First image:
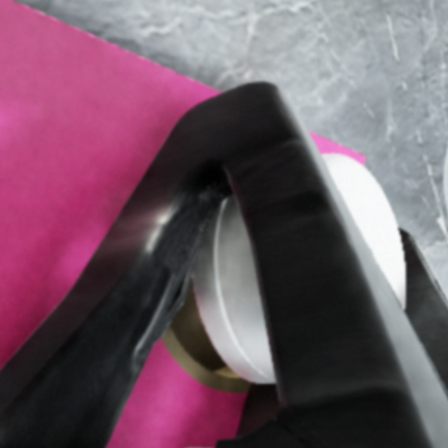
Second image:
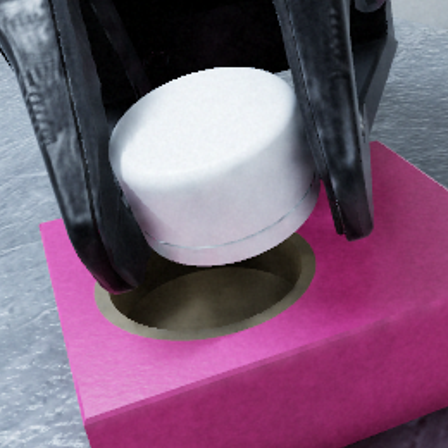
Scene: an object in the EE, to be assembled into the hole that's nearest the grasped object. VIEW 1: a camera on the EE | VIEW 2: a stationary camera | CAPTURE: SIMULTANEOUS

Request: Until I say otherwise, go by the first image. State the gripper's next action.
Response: Swing the object's back end 5.3° toward the bottom of the picture and 13.8° toward the viewer, pivoting on its leading end. Shift the object 6.7 mm away from the viewer. Then push it straight in.
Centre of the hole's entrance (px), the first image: (241, 272)
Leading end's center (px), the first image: (255, 276)
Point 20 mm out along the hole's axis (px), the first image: (339, 269)
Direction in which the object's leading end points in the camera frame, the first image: [-0.79, 0.13, 0.59]
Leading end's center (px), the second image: (230, 199)
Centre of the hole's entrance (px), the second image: (206, 270)
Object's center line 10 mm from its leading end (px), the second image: (212, 151)
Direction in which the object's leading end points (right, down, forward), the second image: [0.20, 0.70, 0.68]
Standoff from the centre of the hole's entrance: 10.4 mm
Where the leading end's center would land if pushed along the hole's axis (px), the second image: (238, 253)
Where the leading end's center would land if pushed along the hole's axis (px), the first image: (208, 277)
